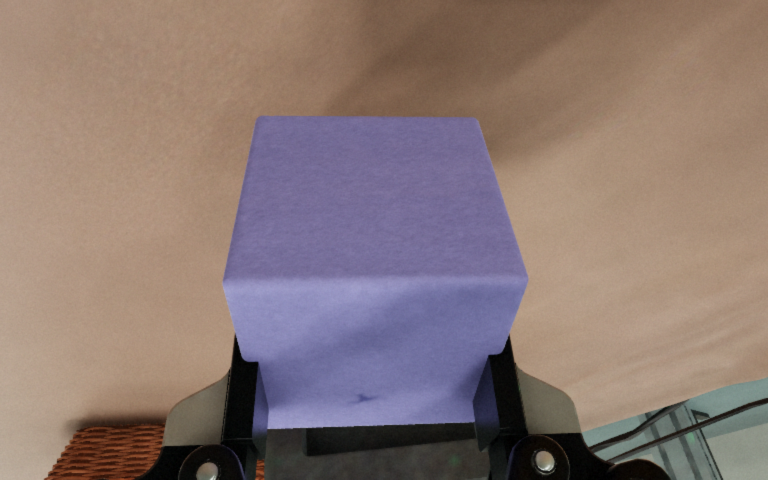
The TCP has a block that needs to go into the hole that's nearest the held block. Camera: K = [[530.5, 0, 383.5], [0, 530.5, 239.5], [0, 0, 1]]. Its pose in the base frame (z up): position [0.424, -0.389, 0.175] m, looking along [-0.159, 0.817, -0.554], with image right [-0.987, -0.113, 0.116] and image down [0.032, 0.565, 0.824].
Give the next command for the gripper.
Tilt the block's rear end 10° closer to the camera, pivoting on its leading end. Turn it 4° counterclockwise, as seen from its rear end. Shift the block 0.007 m right and 0.003 m farther from the camera. Then push it straight in.
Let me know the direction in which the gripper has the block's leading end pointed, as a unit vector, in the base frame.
[-0.05, 0.98, 0.18]
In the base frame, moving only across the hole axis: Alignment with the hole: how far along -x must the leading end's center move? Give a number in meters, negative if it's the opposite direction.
0.008
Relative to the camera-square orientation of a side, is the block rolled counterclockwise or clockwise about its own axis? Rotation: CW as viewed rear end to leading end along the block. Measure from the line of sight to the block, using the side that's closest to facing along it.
Counterclockwise
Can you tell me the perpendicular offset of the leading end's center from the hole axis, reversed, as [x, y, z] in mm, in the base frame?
[-7.6, -0.6, -1.8]
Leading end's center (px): (367, 337)
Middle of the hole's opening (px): (387, 358)
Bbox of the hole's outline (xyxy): [298, 278, 489, 457]
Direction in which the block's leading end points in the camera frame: [-0.04, 0.70, 0.71]
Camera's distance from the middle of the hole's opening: 19.3 cm
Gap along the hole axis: 0.024 m
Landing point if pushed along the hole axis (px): (366, 365)
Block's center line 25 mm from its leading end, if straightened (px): (368, 300)
